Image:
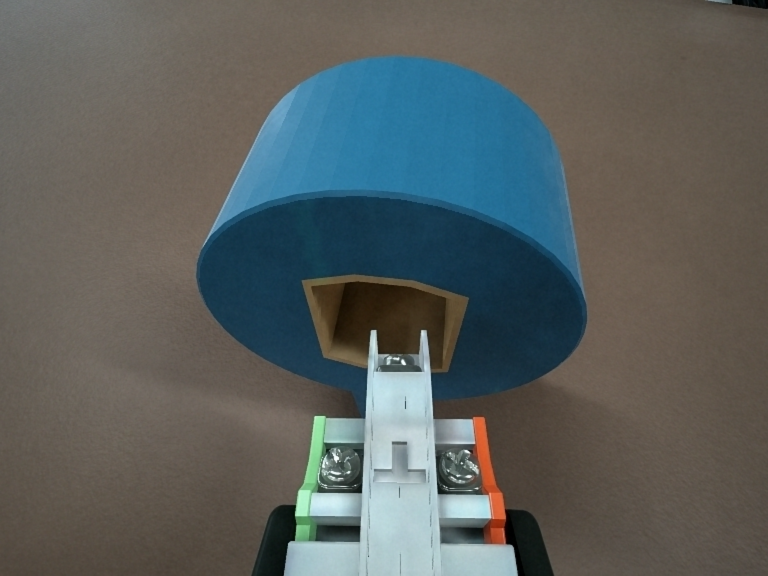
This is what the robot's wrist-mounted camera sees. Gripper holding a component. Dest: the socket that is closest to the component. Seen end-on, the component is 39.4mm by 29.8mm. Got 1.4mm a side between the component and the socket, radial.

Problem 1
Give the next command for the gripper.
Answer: Swing the component's tail end 6 degrees left and 4 degrees away from the camera, pivoting on its leading end. Move the component 4.4 mm left and 8.2 mm away from the camera. Then slide it straight in.

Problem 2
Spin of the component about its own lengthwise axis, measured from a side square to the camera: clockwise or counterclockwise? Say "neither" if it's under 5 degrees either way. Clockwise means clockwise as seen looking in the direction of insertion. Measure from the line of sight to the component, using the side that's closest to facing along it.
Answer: neither
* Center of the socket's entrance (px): (384, 332)
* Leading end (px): (398, 369)
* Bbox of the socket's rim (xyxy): [311, 281, 458, 369]
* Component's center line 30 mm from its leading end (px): (399, 525)
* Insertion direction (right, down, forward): [0.13, -0.82, 0.56]
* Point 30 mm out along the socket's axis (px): (365, 456)
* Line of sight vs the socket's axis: 62 degrees
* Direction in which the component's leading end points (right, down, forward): [0.02, -0.78, 0.63]
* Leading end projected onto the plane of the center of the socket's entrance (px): (404, 318)
